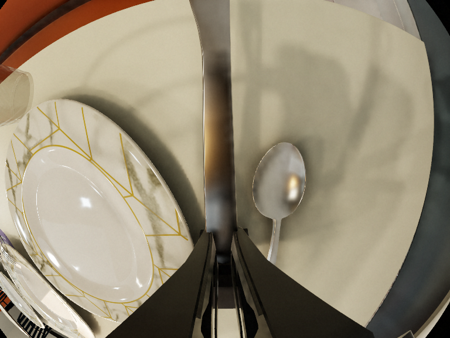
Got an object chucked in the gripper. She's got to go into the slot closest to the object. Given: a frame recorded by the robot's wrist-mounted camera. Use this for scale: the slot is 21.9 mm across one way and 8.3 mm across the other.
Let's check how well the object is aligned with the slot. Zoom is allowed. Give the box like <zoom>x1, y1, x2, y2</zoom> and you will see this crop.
<zoom>160, 150, 310, 300</zoom>
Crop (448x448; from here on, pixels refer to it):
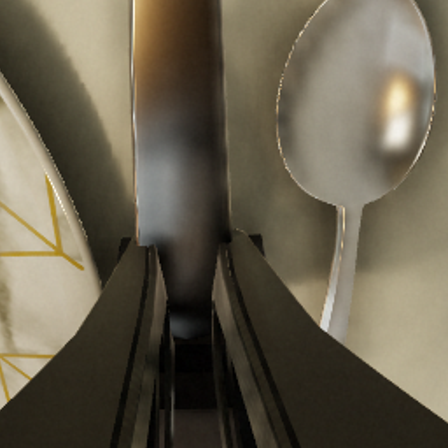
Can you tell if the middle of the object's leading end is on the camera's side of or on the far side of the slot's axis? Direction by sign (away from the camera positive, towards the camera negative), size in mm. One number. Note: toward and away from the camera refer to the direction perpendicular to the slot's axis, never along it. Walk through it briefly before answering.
Leading end at [188, 333], slot at [198, 358]
Gap along the axis ≈ 3.1 mm
Pushed straight in, it lands at [189, 345]
Its miss has a component of 13.2 px away from the camera
Scale that way ≈ 3.4 px/mm
Offset = 13.2 / 3.4 = 3.9 mm
Answer: 3.9
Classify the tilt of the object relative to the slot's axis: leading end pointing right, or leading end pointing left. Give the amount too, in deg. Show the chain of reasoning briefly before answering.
Leading end at [188, 333]
50 mm back along its center line: [177, 111]
If it were straight, that would be at [176, 84]
The difference has a component of 0.1 px right
At about 6.73 px/mm, that's 0.1 / 6.73 = 0.0 mm
Its rear end leans asin(0.0 / 50) = 0° that way
Answer: 0 degrees
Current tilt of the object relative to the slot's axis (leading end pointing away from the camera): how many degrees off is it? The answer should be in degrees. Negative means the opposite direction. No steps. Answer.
11
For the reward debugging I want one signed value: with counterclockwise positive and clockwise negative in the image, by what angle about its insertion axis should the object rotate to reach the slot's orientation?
-3°
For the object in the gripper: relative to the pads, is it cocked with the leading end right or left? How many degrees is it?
0 degrees
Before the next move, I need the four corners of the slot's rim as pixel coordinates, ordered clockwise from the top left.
[143, 344], [254, 341], [258, 370], [139, 373]
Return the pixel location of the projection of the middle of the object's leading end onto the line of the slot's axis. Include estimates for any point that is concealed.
[198, 346]
